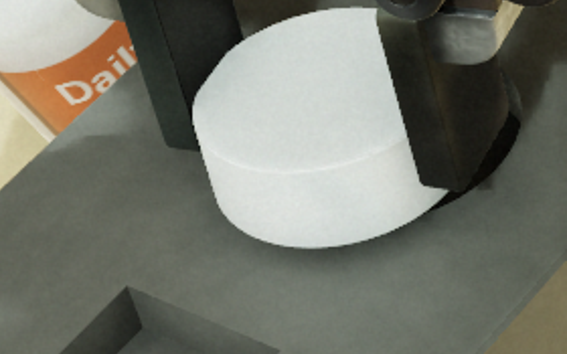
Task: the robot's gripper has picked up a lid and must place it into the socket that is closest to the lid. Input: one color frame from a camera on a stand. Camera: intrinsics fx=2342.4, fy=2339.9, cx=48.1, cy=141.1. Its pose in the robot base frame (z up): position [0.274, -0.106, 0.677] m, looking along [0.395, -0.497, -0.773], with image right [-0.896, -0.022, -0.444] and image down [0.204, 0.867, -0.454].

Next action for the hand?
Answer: Shift the lid 8.4 mm to the right and 7.1 mm further from the camera. Then guide it straight in.

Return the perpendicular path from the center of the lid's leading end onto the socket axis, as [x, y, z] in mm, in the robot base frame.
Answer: [-6.3, -8.1, -3.9]

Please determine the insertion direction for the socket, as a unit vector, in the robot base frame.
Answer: [0.13, 0.34, -0.93]

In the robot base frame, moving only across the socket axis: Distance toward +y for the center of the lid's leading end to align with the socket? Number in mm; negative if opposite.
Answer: -8.1

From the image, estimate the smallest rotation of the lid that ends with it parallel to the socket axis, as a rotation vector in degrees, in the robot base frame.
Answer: [-2, 0, 0]

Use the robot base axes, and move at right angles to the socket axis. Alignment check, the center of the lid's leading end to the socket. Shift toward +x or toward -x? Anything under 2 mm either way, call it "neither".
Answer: -x
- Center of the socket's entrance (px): (382, 130)
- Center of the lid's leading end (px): (340, 161)
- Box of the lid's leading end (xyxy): [214, 80, 468, 249]
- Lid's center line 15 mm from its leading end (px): (321, 93)
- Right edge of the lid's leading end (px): (467, 127)
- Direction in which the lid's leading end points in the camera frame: [0.28, 0.76, 0.58]
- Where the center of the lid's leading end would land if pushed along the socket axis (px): (342, 168)
